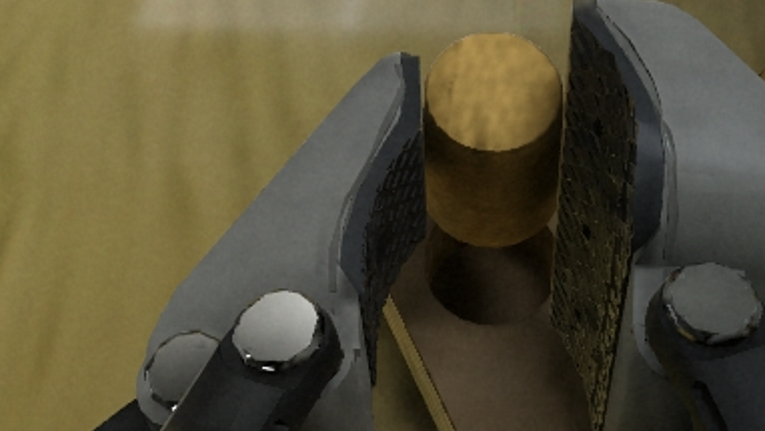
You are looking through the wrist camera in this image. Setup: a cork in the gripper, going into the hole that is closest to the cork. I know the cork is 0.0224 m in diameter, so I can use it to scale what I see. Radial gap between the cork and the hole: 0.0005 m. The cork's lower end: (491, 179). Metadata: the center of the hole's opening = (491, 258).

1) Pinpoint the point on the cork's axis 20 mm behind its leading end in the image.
(492, 123)
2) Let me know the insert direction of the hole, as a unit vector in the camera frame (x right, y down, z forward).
[0.02, 0.59, 0.80]
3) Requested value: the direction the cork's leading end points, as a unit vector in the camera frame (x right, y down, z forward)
[0.02, 0.50, 0.86]
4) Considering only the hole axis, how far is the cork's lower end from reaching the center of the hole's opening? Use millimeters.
21.6 mm
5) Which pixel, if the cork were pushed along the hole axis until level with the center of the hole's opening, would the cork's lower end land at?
(490, 238)
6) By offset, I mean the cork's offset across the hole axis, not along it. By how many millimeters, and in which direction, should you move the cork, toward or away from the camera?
3.7 mm toward the camera
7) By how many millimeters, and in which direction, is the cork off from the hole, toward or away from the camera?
3.7 mm away from the camera
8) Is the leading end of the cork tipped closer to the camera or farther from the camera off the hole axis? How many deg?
6 deg farther
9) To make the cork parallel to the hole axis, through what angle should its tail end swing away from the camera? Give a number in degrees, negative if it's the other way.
6
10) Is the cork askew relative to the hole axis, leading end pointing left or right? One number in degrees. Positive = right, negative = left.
0
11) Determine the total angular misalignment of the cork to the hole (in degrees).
6
